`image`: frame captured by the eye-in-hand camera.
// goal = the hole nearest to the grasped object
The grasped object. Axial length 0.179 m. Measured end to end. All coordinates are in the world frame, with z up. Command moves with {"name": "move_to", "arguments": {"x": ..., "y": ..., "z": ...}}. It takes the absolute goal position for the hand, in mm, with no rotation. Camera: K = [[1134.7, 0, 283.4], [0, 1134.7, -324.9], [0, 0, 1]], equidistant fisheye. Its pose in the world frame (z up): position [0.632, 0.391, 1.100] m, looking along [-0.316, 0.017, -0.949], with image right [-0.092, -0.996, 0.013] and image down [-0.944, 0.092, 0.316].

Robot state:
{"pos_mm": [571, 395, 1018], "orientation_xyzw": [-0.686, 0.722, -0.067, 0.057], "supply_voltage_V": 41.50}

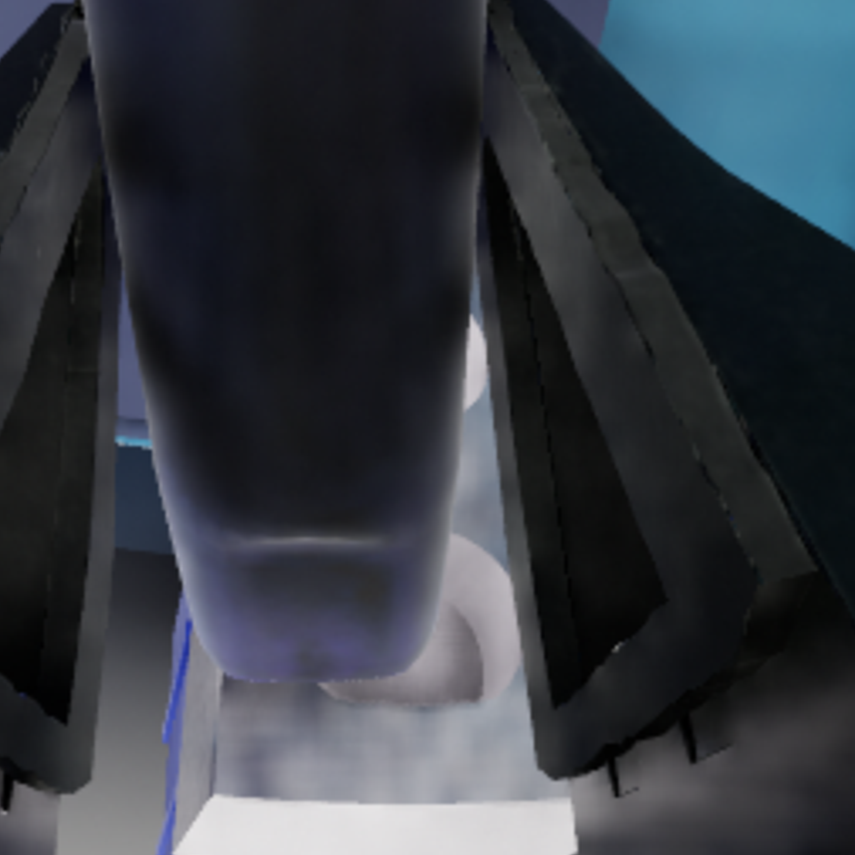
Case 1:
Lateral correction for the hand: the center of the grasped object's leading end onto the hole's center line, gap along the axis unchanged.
{"name": "move_to", "arguments": {"x": 567, "y": 380, "z": 1017}}
